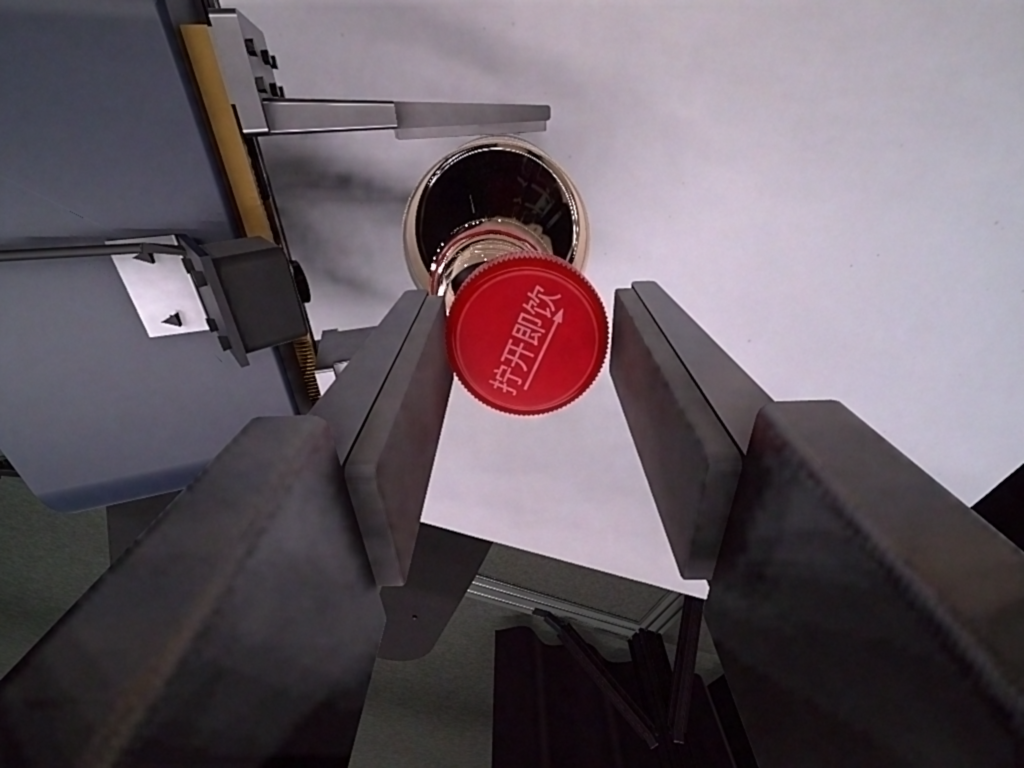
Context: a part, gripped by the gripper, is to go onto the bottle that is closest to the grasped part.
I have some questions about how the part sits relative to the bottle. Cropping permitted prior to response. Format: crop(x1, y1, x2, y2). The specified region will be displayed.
crop(360, 130, 650, 420)
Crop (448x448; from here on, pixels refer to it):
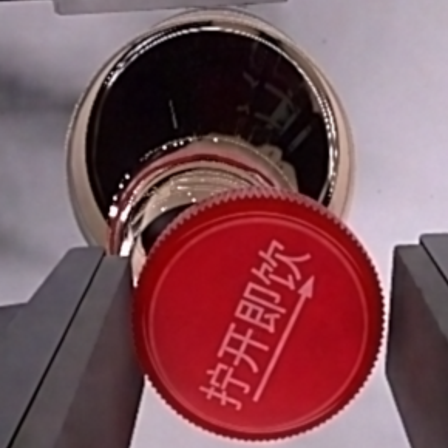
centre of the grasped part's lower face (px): (256, 304)
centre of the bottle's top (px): (202, 278)
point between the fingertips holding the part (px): (262, 315)
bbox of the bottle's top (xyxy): [116, 191, 290, 355]
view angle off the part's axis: 13°
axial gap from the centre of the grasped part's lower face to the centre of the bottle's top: 11.7 mm
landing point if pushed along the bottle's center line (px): (253, 272)
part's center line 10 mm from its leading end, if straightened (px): (259, 338)

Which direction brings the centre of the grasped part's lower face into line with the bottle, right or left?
left

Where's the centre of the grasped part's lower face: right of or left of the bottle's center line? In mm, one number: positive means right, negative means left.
+7.3

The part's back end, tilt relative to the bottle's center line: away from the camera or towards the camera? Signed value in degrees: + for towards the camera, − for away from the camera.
+10
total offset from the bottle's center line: 7.4 mm
